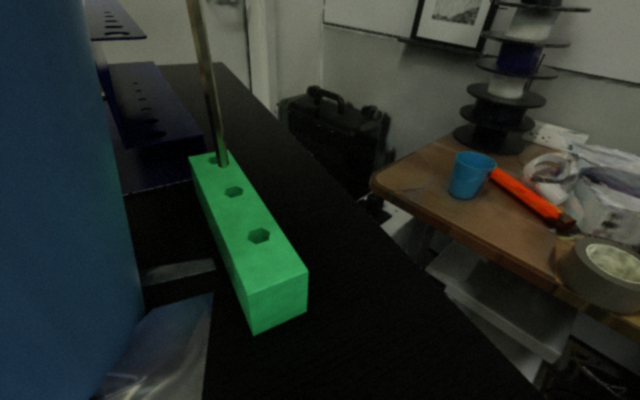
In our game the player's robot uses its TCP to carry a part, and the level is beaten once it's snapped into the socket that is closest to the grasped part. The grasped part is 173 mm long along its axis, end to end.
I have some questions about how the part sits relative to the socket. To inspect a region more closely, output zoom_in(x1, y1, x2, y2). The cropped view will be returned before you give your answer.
zoom_in(150, 80, 300, 230)
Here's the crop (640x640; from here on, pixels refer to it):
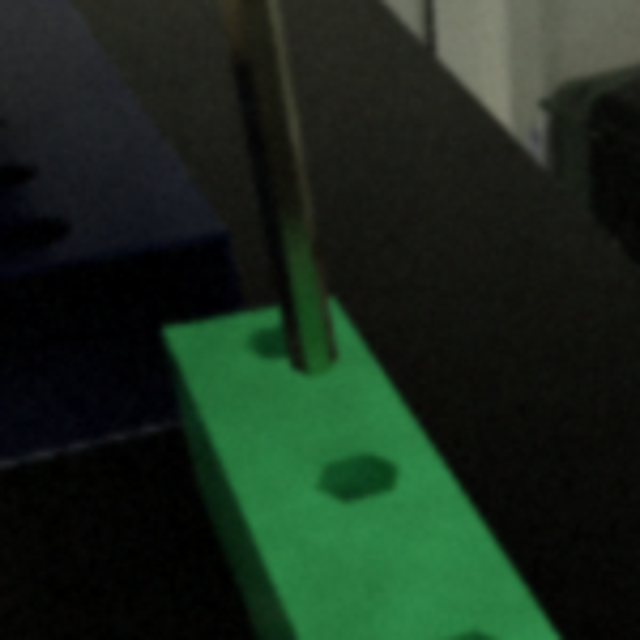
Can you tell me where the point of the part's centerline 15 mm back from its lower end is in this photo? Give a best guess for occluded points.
(297, 226)
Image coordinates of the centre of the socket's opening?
(358, 477)
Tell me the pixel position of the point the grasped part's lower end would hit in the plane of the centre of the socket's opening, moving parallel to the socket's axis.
(334, 492)
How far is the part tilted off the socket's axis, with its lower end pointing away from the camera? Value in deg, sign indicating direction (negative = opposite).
-1
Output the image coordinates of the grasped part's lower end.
(314, 369)
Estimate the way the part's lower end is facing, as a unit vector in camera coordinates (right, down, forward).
[-0.07, 0.81, 0.58]
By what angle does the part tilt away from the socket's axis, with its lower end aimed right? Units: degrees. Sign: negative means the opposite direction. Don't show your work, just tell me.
-2
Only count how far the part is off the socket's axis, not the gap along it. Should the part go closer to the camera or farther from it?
Farther
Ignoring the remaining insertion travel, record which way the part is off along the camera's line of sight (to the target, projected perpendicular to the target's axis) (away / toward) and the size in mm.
Toward, 2.2 mm
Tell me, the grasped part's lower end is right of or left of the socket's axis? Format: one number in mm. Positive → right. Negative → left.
-2.6
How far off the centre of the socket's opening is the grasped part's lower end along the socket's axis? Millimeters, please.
15.1 mm
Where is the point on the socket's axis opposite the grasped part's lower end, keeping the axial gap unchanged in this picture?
(340, 355)
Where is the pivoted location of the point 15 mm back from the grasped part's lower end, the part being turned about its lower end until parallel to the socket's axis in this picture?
(292, 228)
